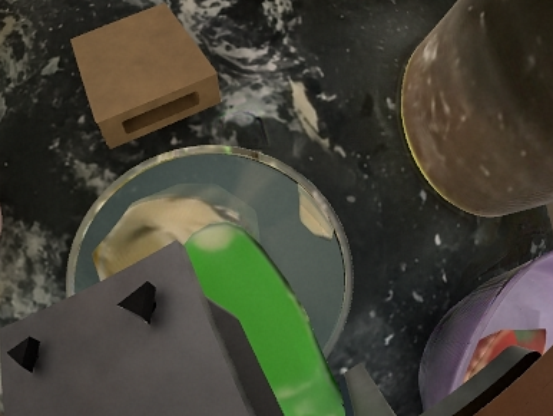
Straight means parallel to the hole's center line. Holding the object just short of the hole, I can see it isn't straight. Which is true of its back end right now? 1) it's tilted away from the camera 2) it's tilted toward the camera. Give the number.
1
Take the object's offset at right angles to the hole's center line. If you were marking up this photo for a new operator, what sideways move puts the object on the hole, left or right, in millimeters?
Right, 4.8 mm
